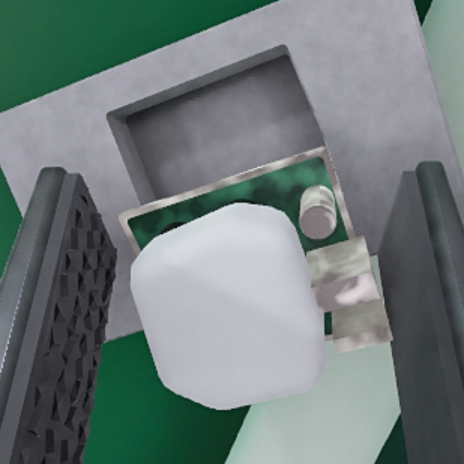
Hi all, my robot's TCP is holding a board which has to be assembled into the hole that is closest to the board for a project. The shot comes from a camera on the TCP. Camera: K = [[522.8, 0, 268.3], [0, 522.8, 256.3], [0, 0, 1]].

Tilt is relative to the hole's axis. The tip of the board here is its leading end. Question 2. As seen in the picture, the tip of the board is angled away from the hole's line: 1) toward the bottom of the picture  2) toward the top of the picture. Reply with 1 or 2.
2
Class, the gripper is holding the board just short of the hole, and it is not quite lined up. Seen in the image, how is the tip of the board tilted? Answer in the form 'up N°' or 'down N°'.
up 13°
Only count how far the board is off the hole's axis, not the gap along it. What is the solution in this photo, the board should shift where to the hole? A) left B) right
A
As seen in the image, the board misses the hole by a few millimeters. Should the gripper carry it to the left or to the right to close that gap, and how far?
To the left, 8 mm
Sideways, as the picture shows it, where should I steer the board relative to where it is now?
Further left
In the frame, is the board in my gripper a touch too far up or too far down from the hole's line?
down
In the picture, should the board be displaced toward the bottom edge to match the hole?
No
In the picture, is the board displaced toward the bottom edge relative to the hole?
Yes
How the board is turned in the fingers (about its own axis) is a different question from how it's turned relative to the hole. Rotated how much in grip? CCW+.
+19°
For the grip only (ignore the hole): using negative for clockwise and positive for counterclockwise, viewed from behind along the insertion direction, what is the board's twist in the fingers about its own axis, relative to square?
19°
